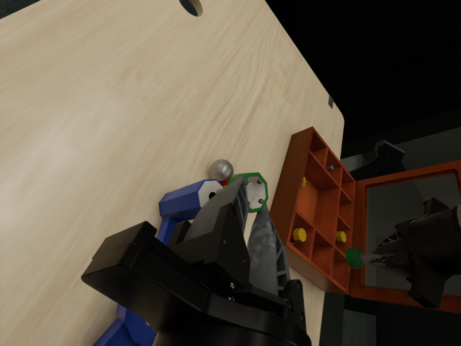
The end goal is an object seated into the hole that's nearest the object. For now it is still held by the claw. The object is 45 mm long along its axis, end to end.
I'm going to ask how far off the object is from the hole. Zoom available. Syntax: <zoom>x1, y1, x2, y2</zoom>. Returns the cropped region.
<zoom>160, 140, 260, 240</zoom>
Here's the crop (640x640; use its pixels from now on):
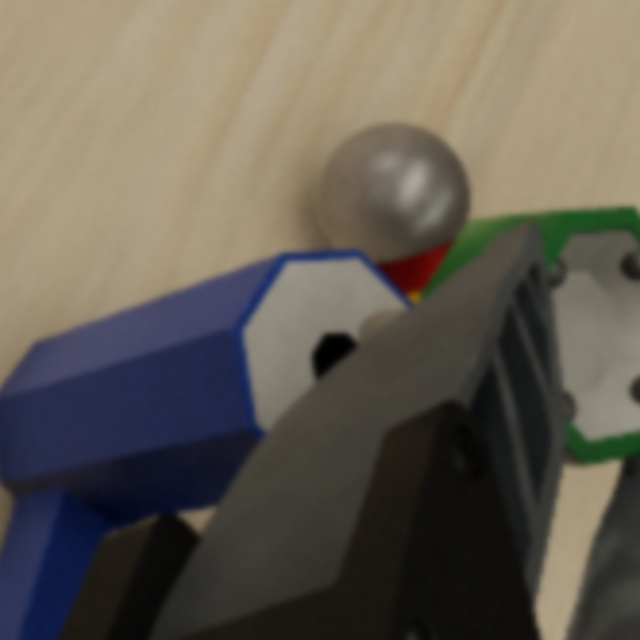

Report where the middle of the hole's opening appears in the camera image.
(340, 366)

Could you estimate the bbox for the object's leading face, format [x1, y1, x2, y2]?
[354, 313, 390, 358]

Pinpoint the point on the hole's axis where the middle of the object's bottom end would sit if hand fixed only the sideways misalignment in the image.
(409, 349)

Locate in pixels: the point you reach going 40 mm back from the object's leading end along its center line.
(580, 333)

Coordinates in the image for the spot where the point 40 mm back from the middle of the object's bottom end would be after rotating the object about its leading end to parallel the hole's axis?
(573, 281)

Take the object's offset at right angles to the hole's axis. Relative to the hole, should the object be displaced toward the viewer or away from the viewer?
Away from the viewer

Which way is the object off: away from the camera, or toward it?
toward

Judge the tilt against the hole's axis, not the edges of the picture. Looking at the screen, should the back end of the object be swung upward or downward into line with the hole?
upward

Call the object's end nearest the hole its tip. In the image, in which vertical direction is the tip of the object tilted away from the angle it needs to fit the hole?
Up

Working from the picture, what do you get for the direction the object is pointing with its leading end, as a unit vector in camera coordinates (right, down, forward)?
[-0.67, 0.07, 0.74]

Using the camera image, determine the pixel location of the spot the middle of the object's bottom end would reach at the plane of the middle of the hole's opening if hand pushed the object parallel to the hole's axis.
(304, 354)

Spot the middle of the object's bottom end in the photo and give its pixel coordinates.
(372, 335)
